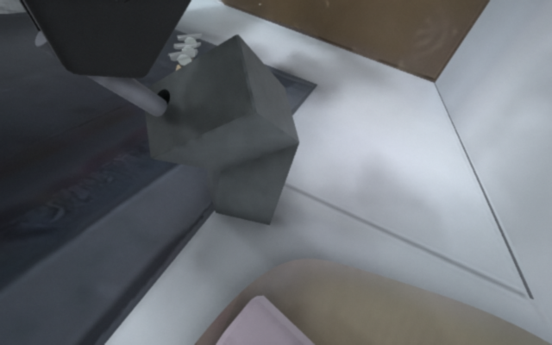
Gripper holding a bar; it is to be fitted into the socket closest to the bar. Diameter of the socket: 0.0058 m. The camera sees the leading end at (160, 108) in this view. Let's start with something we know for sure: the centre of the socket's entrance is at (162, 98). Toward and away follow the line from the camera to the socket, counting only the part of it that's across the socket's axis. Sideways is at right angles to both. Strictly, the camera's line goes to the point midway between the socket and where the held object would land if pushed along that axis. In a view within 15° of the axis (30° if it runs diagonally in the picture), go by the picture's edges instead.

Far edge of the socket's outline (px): (156, 96)
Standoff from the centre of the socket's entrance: 2.1 mm
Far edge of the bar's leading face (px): (154, 105)
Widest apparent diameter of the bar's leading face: 19 px
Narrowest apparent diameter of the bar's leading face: 12 px
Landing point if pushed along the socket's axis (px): (166, 110)
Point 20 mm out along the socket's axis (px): (85, 63)
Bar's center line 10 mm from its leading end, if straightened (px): (125, 93)
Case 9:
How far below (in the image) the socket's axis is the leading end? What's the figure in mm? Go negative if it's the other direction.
2.7
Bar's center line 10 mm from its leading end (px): (127, 87)
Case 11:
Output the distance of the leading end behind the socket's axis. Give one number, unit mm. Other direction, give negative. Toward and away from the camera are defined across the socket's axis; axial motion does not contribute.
-3.3
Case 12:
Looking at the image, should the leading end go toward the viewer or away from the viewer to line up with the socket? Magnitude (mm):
3.3 mm away
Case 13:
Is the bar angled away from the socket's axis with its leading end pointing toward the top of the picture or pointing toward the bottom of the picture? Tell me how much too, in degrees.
9° down
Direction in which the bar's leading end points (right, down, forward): [0.35, 0.26, 0.90]
